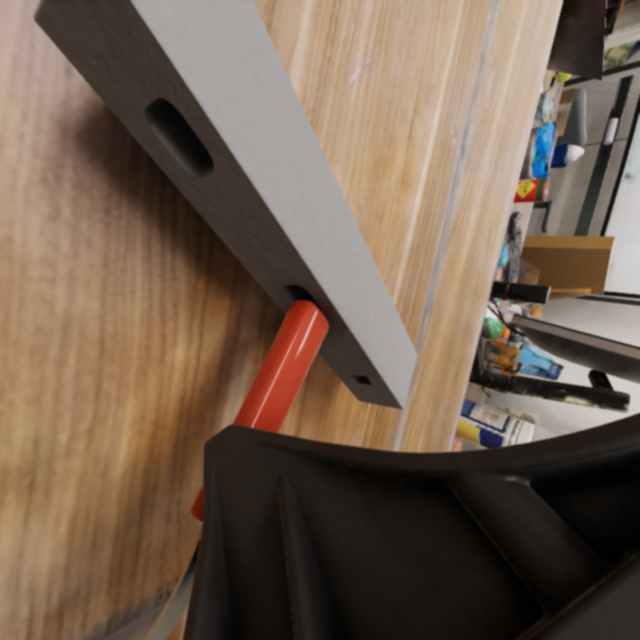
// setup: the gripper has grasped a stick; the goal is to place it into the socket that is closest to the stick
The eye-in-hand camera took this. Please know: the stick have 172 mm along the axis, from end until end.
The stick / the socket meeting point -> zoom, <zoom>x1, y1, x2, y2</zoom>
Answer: <zoom>230, 260, 420, 450</zoom>
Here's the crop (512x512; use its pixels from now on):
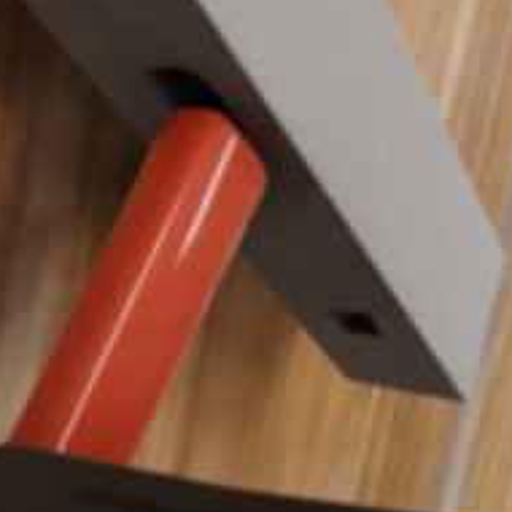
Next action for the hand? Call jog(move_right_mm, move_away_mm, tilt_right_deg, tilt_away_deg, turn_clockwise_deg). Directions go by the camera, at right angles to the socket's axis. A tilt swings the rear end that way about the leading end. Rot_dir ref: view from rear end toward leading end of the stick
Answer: jog(-6.3, -2.0, 0, 0, 0)
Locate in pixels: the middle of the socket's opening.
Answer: (195, 112)
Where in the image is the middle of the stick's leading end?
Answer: (224, 137)
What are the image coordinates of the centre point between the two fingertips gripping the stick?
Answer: (15, 490)
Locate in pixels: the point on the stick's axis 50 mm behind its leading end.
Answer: (86, 414)
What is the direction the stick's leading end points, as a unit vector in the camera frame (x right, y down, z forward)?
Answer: [0.37, -0.79, 0.49]
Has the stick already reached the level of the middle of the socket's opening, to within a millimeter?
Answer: yes
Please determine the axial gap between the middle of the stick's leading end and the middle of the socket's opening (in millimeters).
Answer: 0.5 mm
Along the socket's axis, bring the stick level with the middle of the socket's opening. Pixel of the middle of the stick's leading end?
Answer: (225, 134)
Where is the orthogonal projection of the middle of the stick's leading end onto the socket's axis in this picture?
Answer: (193, 114)
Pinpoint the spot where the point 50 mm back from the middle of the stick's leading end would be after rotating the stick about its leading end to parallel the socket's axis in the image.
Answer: (88, 415)
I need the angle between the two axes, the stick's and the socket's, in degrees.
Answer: 0.3°
